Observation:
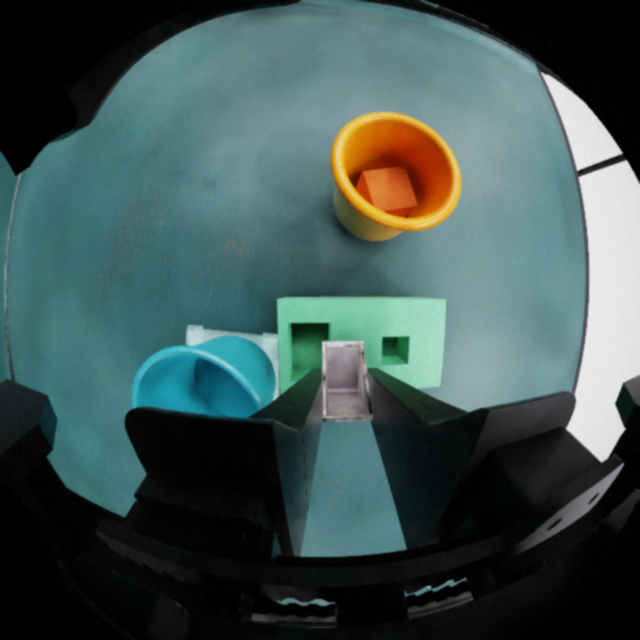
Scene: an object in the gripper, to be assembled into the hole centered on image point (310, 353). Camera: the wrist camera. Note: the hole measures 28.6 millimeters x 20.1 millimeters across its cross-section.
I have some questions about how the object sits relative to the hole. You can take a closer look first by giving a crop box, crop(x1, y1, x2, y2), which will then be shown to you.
crop(250, 250, 450, 450)
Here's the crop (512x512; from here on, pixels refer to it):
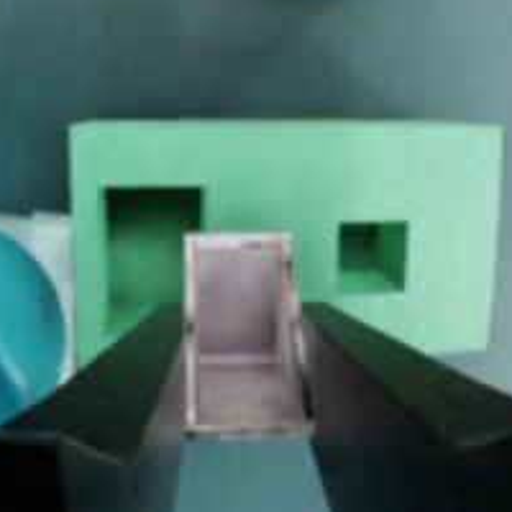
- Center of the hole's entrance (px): (153, 263)
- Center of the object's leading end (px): (236, 304)
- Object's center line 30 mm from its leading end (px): (252, 353)
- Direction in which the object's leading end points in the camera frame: [0.01, -0.04, 1.00]
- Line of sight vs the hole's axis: 13.4 degrees
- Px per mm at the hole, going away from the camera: 5.3
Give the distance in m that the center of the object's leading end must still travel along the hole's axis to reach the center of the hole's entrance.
Hard to tell from nearly end-on: probably 0.000 to 0.009 m. A side view would settle it.
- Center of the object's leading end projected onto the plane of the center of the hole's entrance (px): (233, 298)
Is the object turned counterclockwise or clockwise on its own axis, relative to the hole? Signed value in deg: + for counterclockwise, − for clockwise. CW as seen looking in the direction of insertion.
0.0
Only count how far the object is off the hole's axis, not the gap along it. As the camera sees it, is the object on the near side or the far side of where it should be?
the far side
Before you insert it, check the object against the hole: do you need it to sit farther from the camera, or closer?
Closer
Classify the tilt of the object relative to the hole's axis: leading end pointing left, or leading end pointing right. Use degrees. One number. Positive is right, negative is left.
+1.5
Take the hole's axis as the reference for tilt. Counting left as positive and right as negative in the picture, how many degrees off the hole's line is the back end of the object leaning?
1.5°
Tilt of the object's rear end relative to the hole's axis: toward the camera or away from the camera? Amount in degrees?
Toward, 4.0 degrees
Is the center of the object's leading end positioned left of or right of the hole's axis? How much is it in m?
Right, 0.013 m
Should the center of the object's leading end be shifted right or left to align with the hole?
Left
